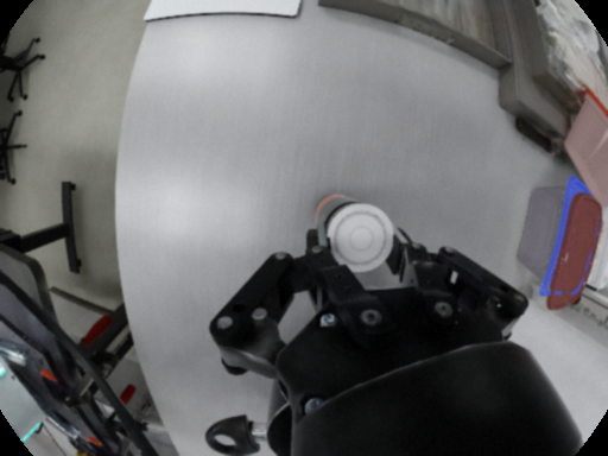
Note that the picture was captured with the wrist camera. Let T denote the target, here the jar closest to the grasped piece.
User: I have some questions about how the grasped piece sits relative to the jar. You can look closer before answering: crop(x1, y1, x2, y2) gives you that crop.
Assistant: crop(310, 170, 430, 290)
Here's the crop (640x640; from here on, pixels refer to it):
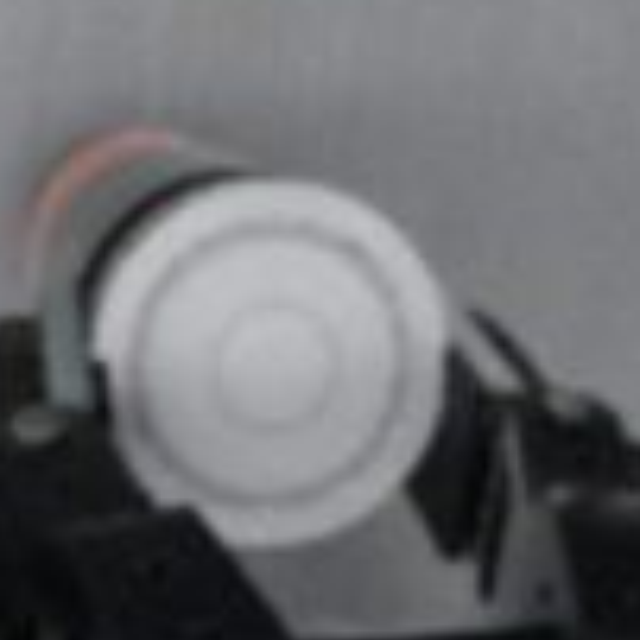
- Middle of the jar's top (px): (231, 331)
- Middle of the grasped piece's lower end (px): (252, 348)
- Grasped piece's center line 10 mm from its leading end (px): (269, 363)
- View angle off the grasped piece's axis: 15 degrees
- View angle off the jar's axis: 19 degrees
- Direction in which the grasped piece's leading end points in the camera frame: [0.02, -0.14, 0.99]
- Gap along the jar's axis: 9.9 mm
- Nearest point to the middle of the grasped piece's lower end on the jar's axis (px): (251, 350)
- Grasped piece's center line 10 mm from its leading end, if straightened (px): (275, 370)
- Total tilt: 6 degrees
